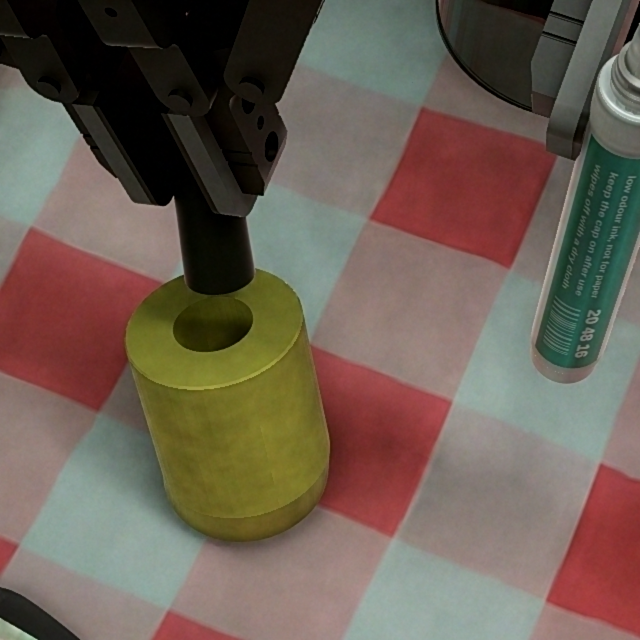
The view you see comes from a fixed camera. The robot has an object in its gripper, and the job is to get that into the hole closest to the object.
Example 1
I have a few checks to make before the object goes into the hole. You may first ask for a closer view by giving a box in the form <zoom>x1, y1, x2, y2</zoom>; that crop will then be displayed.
<zoom>110, 180, 340, 410</zoom>
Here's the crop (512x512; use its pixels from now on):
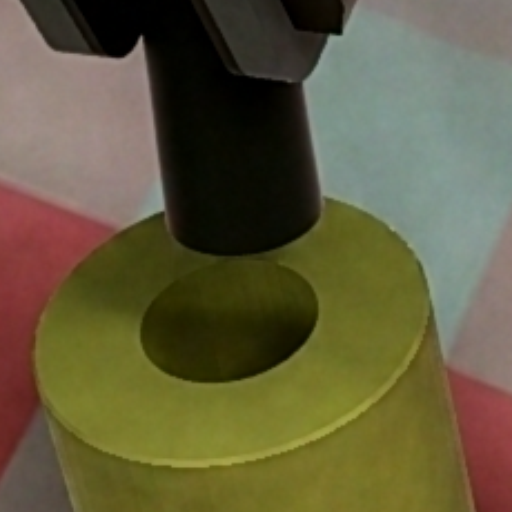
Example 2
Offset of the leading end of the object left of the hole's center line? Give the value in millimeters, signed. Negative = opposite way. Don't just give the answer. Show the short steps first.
Leading end at (245, 217), hole at (229, 320)
Gap along the axis ≈ 12.8 mm
Pushed straight in, it lands at (268, 309)
Its miss has a component of 40.5 px right
Scale that way ≈ 9.59 px/mm
Offset = 40.5 / 9.59 = 4.2 mm
Answer: -4.2
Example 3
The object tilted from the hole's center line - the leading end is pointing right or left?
left
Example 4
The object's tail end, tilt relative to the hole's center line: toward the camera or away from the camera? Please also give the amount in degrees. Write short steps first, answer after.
Leading end at (245, 217)
10 mm back along its center line: (232, 132)
If it were straight, that would be at (227, 142)
The difference has a component of 10.4 px away from the camera
At about 6.16 px/mm, that's 10.4 / 6.16 = 1.7 mm
Its tail end leans asin(1.7 / 10) = 10° that way, so its leading end points toward the camera
Answer: away, 10°
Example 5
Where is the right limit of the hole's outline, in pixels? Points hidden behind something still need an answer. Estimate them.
(317, 298)
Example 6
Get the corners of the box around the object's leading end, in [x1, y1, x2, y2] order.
[167, 177, 324, 258]
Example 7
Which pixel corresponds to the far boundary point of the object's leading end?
(234, 179)
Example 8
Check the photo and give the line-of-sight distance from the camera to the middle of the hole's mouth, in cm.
43.6 cm
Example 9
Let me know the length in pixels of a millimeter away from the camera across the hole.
6.3
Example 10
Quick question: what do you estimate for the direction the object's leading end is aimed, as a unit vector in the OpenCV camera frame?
[0.10, 0.85, 0.52]
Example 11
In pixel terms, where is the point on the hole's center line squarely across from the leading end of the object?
(206, 229)
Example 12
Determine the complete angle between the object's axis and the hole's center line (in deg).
11°
